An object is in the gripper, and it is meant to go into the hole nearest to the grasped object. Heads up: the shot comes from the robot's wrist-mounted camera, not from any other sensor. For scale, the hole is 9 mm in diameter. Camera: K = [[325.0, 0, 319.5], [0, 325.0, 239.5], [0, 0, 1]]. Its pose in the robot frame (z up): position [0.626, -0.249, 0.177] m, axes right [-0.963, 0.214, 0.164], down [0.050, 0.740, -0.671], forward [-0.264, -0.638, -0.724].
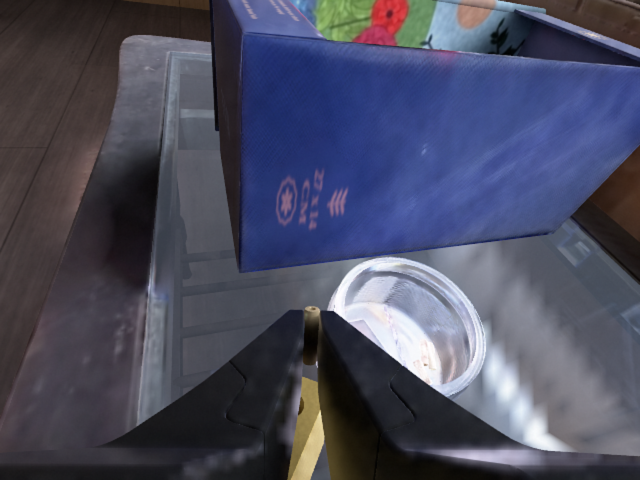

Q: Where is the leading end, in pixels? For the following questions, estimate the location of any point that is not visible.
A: [309, 361]
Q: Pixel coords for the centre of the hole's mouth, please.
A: [288, 404]
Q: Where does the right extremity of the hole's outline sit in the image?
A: [304, 405]
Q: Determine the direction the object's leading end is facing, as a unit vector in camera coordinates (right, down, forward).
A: [-0.05, 0.98, 0.18]
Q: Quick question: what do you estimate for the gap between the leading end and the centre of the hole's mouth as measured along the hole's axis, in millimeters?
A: 17.2
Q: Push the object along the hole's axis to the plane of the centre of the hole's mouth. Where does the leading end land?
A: [306, 404]
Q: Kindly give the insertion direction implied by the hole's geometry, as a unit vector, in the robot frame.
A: [0.00, 0.37, -0.93]
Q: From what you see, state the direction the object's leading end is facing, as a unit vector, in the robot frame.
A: [0.05, 0.60, -0.80]
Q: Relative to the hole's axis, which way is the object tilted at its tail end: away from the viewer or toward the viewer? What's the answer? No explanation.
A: away
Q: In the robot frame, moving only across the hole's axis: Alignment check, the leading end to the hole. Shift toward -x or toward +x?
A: +x
